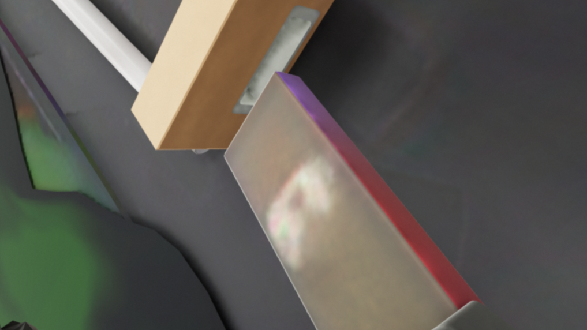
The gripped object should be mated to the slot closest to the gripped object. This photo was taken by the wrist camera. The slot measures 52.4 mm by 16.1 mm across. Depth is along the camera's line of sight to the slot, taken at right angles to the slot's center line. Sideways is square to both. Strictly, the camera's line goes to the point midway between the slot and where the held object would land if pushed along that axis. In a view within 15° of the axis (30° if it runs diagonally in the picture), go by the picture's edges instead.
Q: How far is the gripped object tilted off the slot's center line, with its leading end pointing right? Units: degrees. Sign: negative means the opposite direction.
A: 5
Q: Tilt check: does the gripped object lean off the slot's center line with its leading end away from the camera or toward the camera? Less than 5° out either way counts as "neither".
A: away
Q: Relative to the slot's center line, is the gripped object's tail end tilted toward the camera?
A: yes
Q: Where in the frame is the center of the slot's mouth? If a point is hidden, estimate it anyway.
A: (274, 64)
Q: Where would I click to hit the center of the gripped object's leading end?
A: (259, 116)
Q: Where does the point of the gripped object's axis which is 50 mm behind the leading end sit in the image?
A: (309, 193)
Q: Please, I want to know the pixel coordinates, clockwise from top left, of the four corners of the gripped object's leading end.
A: (274, 68), (299, 75), (246, 157), (221, 154)
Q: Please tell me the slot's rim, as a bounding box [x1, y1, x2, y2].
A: [238, 16, 312, 105]
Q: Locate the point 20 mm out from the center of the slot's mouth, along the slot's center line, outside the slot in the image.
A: (297, 88)
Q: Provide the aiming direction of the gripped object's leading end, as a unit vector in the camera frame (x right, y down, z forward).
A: [-0.36, -0.64, 0.68]
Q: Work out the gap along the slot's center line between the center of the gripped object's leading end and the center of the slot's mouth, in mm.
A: 22.1 mm
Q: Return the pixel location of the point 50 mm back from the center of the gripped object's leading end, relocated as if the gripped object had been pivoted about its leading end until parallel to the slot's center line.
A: (324, 194)
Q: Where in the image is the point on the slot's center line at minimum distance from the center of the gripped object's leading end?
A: (300, 91)
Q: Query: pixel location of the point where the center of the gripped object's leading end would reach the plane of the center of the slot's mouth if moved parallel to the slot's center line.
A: (235, 87)
